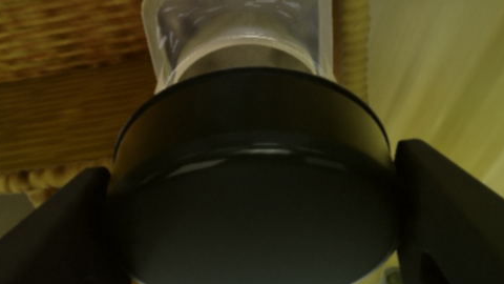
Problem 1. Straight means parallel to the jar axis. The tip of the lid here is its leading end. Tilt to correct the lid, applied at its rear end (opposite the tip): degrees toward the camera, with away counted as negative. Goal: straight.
8°
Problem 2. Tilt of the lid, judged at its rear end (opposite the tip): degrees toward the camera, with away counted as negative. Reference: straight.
-8°
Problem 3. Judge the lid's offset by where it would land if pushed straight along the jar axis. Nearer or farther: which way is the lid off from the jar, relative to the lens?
Nearer
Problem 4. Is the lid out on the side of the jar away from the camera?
No
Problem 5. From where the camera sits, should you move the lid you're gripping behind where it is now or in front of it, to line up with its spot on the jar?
Behind
